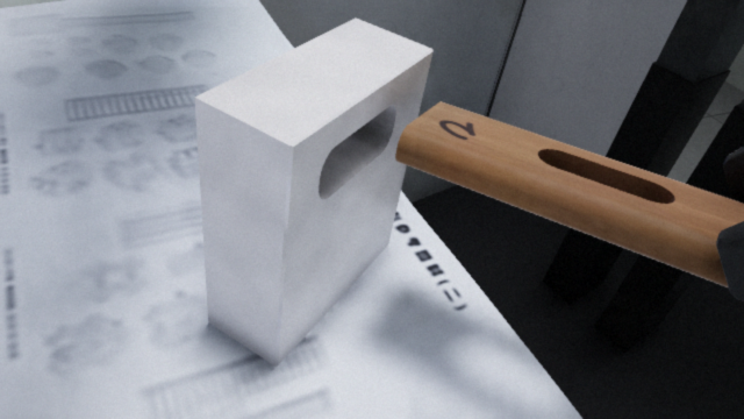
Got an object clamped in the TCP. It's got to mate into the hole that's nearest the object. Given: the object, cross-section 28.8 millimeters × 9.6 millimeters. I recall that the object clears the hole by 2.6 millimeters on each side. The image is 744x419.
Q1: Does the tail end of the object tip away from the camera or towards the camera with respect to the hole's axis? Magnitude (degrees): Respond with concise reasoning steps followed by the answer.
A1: If it were straight, the object would be seen about 72° from end-on
It's seen about 73° from end-on
Its tail end leans 73 - 72 = 1° away from the camera, so its leading end points towards the camera
Final answer: away, 1 degree

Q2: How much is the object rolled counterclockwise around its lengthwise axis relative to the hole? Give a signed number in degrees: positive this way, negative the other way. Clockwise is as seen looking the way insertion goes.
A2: -8

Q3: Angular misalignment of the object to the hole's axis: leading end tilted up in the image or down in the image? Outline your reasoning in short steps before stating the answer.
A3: Leading end at (420, 130)
50 mm back along its center line: (620, 201)
If it were straight, that would be at (613, 218)
The difference has a component of 18.4 px up in the image
At about 4.51 px/mm, that's 18.4 / 4.51 = 4.1 mm
Its tail end leans asin(4.1 / 50) = 5° that way, so its leading end points down in the image
Final answer: down

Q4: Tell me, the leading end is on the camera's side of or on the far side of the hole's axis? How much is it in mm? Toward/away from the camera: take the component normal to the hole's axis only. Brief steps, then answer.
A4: Leading end at (420, 130), hole at (360, 150)
Gap along the axis ≈ 8.6 mm
Pushed straight in, it lands at (391, 117)
Its miss has a component of 14.5 px away from the camera
Scale that way ≈ 1.47 px/mm
Offset = 14.5 / 1.47 = 9.9 mm
Final answer: far side, 9.9 mm

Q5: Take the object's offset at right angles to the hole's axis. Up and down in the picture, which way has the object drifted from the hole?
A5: Up

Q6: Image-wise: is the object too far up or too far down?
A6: Too far up
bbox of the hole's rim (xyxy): [318, 106, 395, 199]
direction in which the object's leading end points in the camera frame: [-0.88, -0.37, 0.31]
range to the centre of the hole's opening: 14.1 cm
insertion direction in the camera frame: [-0.84, -0.44, 0.32]
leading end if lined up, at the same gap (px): (390, 165)
